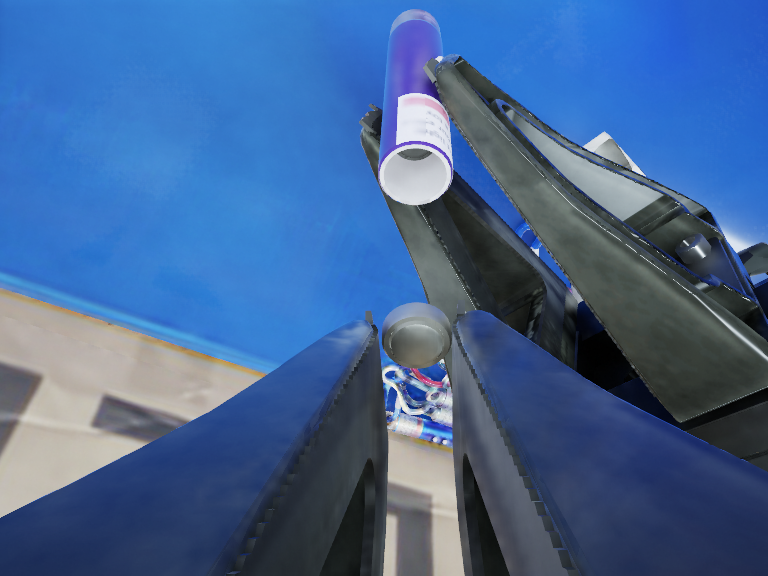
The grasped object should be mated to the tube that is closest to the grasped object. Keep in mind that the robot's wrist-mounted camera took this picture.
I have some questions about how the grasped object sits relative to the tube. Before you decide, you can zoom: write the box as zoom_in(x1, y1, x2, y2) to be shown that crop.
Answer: zoom_in(220, 130, 530, 440)
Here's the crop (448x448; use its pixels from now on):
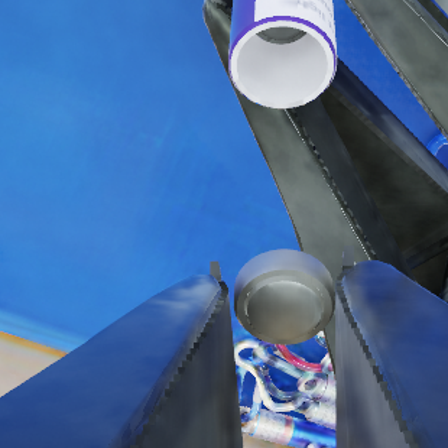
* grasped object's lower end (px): [283, 287]
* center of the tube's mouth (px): [282, 65]
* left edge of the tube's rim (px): [236, 67]
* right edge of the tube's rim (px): [328, 64]
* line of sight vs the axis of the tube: 33°
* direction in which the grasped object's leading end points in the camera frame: [0.03, -0.54, 0.84]
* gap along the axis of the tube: 3.52 cm
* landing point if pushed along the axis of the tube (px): [279, 68]
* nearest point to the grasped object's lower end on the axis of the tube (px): [287, 285]

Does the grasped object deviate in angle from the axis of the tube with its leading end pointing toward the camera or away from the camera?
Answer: away

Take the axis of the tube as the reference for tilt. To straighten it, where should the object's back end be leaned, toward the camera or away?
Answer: It should be leaned away from the camera.

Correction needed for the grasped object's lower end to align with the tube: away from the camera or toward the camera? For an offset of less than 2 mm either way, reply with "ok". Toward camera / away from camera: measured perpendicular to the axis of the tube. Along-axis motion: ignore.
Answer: ok

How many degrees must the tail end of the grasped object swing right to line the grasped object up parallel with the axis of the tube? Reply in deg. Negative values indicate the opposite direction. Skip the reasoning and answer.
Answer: 0
